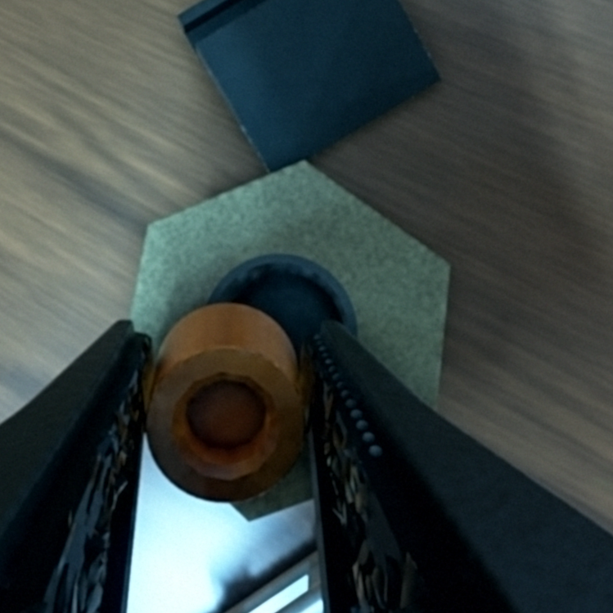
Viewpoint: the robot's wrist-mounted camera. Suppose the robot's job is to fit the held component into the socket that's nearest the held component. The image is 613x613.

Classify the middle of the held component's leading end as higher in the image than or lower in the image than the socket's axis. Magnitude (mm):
Lower, 9 mm
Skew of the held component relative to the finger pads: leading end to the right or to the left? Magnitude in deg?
Right, 1°
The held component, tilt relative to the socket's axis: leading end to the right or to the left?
Left
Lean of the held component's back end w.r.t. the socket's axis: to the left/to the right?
Right
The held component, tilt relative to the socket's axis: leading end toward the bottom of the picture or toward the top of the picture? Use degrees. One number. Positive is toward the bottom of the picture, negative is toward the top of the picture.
-14
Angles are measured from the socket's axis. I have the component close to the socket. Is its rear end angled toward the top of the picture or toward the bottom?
Bottom
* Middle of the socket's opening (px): [277, 330]
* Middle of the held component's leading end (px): [226, 373]
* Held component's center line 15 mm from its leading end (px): [226, 397]
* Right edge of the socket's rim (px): [347, 329]
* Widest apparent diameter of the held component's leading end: 142 px
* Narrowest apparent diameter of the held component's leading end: 139 px
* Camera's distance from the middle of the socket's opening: 11.4 cm
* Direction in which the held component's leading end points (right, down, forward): [-0.03, -0.04, 1.00]
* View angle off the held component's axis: 16°
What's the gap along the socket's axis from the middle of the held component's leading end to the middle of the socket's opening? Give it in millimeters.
Hard to tell when looking along the axis: probably 0 to 9 mm. A look from the side would settle it.
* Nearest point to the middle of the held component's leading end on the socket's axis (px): [275, 328]
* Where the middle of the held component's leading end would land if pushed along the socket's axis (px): [232, 372]
